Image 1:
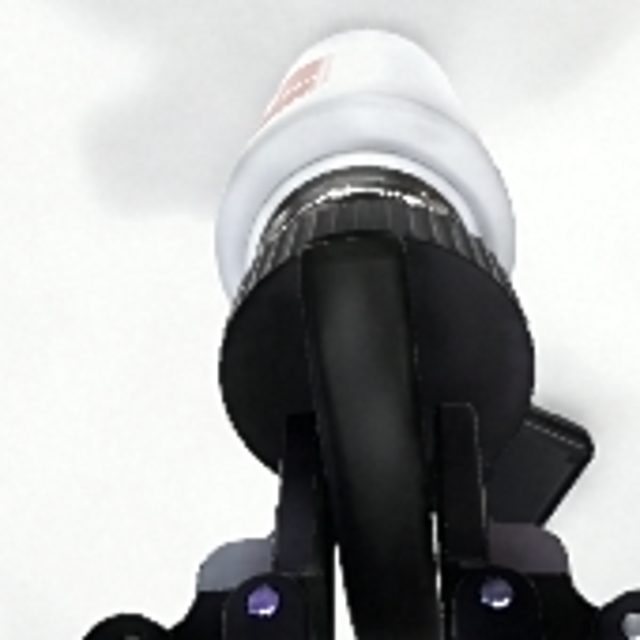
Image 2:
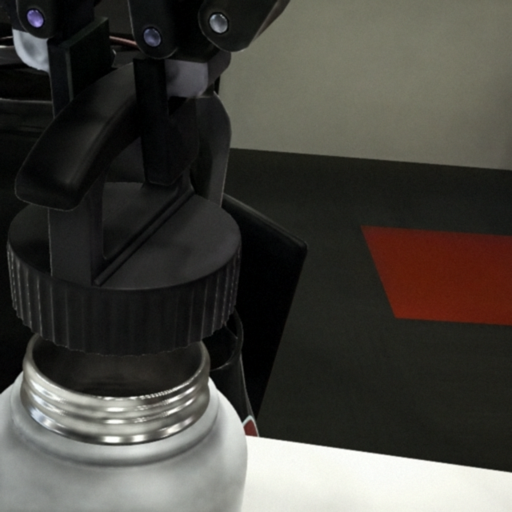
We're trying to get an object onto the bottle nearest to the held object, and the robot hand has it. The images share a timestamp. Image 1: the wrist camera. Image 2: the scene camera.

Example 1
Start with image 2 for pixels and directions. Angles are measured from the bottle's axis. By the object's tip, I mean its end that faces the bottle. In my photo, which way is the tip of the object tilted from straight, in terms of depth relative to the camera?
Away from the camera
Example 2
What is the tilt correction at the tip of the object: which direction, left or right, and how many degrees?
Left, 2°
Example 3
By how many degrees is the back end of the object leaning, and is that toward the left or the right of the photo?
2°, toward the left.
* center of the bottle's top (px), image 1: (364, 295)
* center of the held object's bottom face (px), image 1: (375, 333)
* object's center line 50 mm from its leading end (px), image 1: (379, 462)
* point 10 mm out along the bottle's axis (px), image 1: (364, 310)
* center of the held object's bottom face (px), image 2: (125, 294)
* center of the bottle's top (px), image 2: (118, 349)
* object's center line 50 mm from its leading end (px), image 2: (127, 143)
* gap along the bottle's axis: 21.1 mm
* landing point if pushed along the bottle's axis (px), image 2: (122, 353)
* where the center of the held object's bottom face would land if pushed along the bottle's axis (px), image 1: (374, 299)
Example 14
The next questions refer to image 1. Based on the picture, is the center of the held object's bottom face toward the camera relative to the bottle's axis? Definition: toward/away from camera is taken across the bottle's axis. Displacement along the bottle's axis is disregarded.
no
